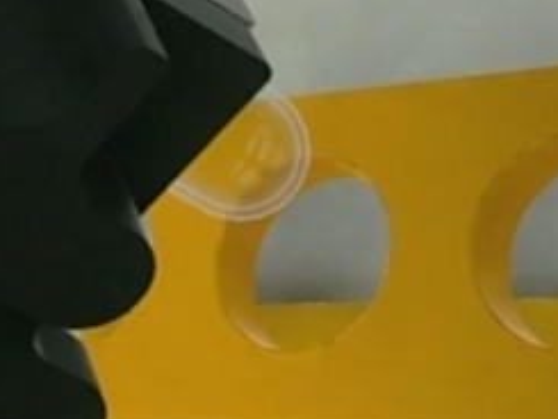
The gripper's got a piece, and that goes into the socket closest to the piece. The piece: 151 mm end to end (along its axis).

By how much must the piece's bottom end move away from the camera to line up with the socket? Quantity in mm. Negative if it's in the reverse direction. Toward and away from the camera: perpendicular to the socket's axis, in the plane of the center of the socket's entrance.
1.9
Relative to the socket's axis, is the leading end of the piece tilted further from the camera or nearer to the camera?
nearer
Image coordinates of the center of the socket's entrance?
(298, 251)
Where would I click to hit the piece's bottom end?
(287, 177)
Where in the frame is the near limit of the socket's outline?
(374, 294)
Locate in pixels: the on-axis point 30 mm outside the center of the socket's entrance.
(129, 159)
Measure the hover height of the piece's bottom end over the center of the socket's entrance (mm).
9.8 mm
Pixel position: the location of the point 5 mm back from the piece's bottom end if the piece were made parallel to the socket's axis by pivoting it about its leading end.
(259, 161)
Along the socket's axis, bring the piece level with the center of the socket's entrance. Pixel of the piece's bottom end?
(338, 206)
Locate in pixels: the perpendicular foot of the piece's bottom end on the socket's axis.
(246, 222)
